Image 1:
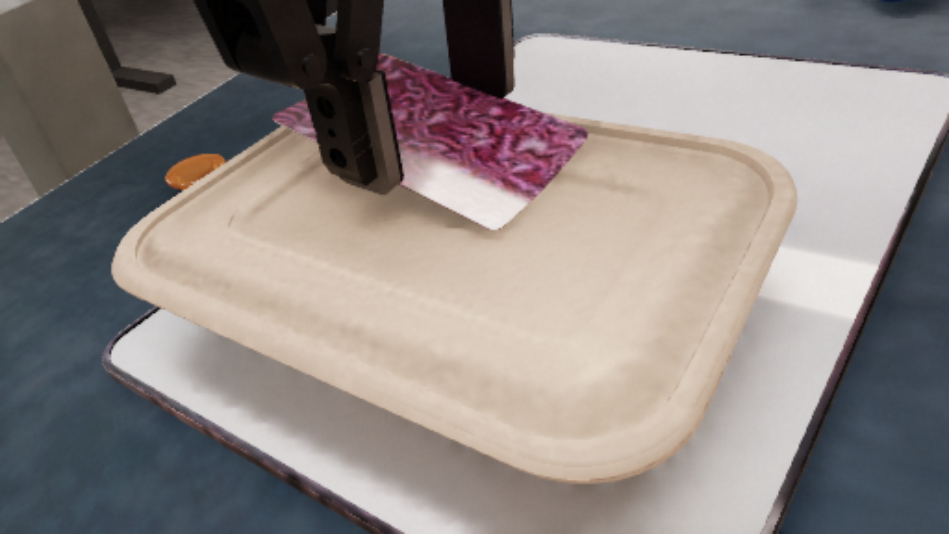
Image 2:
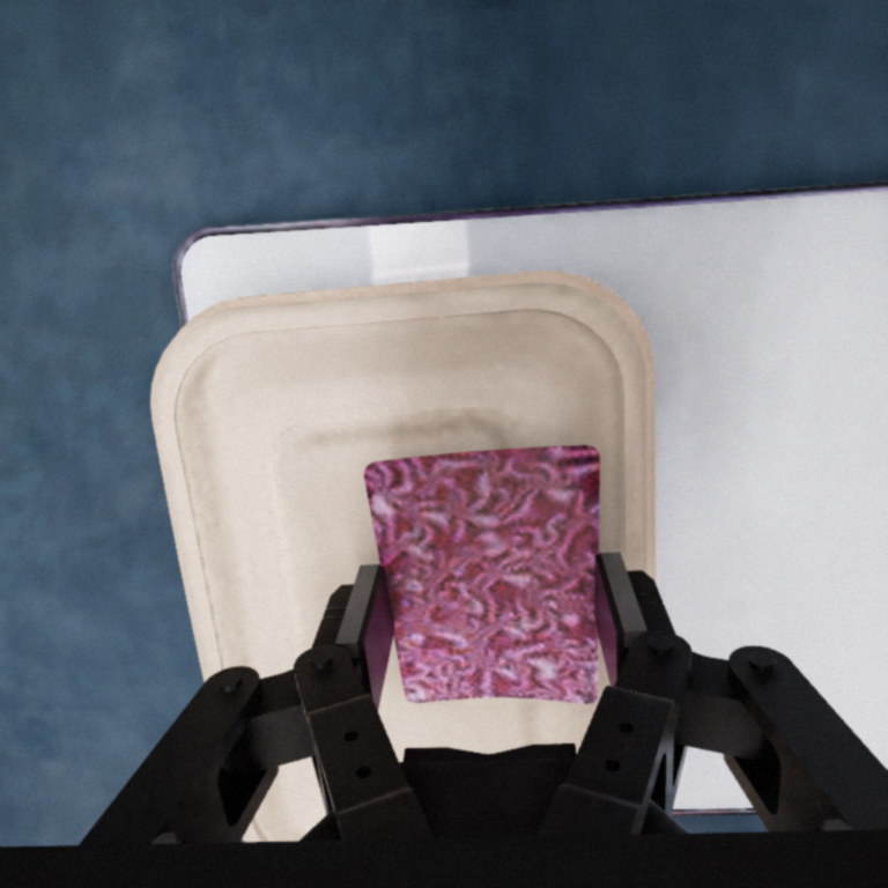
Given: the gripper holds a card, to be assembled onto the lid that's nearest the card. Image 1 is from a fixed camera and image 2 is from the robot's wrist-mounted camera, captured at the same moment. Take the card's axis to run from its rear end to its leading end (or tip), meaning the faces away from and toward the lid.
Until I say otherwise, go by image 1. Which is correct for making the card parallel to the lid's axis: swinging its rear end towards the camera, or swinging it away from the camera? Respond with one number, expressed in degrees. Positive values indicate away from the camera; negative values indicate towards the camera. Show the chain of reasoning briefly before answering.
Leading end at (433, 132)
10 mm back along its center line: (434, 106)
If it were straight, that would be at (427, 104)
The difference has a component of 2.2 px towards the camera
At about 1.36 px/mm, that's 2.2 / 1.36 = 1.6 mm
Its rear end leans asin(1.6 / 10) = 9° that way, so its leading end points away from the camera
So: 9

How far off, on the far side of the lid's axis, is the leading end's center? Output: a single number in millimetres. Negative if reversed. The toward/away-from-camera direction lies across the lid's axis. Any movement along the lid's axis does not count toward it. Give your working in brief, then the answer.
Image 1: leading end at (433, 132), lid at (438, 213)
Image 2: leading end at (496, 587), lid at (414, 629)
Let g be the gap along the axis, d the offset away from image 1's camera, and s the offset to the right in image 1
s ≈ 3.9 mm
In image 1 it looks 26.1 mm out along the axis: 0.84 g + 0.54 d - 0.01 s = 26.1
In image 2 it looks -15.1 mm out along the axis: 0.52 g - 0.73 d + 0.45 s = -15.1
Solving: g = 11.2 mm, d = 31.0 mm
So: 31.0
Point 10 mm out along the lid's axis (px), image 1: (432, 185)
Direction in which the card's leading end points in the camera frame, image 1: [-0.05, 0.71, 0.71]
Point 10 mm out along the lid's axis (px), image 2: (410, 648)
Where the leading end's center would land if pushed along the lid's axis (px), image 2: (496, 568)
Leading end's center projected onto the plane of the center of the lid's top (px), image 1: (440, 161)
